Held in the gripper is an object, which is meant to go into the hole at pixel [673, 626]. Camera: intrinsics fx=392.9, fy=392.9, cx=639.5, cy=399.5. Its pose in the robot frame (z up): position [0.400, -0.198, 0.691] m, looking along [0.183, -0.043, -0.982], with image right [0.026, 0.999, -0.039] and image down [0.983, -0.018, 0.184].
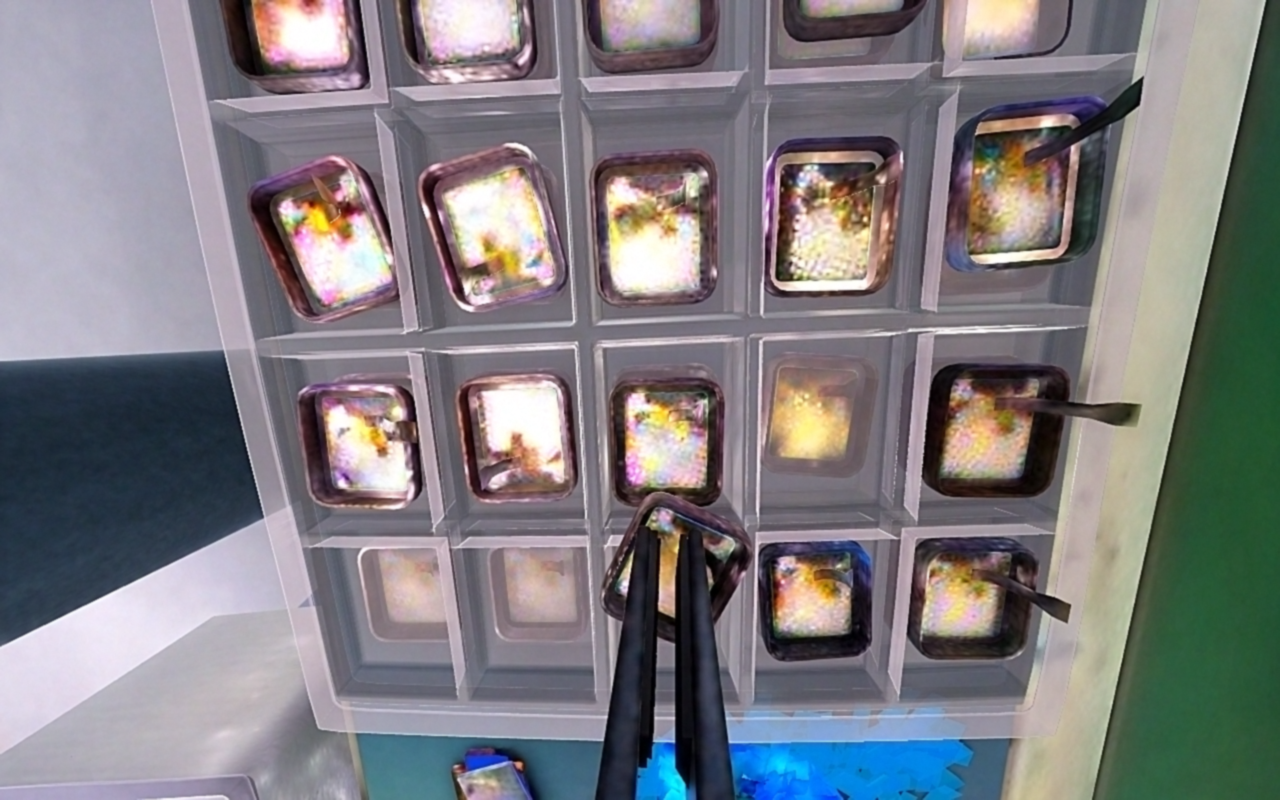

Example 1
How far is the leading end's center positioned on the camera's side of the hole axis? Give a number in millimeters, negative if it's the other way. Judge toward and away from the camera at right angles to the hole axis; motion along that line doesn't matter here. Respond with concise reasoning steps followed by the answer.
Leading end at (673,561), hole at (673,626)
Gap along the axis ≈ 2.4 mm
Pushed straight in, it lands at (673,557)
Its miss has a component of 69.3 px towards the camera
Scale that way ≈ 2.49 px/mm
Offset = 69.3 / 2.49 = 27.8 mm
Answer: 27.8
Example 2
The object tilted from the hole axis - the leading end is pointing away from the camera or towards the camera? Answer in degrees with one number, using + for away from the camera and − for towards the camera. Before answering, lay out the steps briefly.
If it were straight, the object would be seen about 33° from end-on
It's seen about 33° from end-on
Its back end leans 33 - 33 = 0°
Answer: 0
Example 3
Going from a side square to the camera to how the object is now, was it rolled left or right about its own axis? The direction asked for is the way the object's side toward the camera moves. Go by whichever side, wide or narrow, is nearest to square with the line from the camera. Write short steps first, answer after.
Across its leading end, its midline runs from (622,538) to (724,584)
Square to the camera, that would run from (617,562) to (730,560)
So it's rolled about 27° right
Answer: Right
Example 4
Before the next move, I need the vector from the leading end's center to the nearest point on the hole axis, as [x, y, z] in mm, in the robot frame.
[27.9, -0.1, 0.0]
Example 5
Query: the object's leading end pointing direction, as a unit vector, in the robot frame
[-0.01, 0.02, -1.00]
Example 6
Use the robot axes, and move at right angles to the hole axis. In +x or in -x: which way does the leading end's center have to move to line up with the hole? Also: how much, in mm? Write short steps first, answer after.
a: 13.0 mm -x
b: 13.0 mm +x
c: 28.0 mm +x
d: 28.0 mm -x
Move right ≈ -1.6 mm, along [-0.05, 1.00, 0.00]
Move away from the camera ≈ 27.9 mm, along [1.00, 0.05, 0.00]
x: -1.6 × -0.05 + 27.9 × 1.0 = 28.0 mm
Answer: c
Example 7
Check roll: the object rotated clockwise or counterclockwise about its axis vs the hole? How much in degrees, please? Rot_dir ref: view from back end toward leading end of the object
26 degrees clockwise
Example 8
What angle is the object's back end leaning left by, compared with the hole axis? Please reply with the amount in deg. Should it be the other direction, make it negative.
1
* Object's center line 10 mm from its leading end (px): (674,580)
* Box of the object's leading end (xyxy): [596, 483, 755, 634]
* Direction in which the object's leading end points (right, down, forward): [0.06, -0.19, 0.98]
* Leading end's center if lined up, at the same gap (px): (674,631)
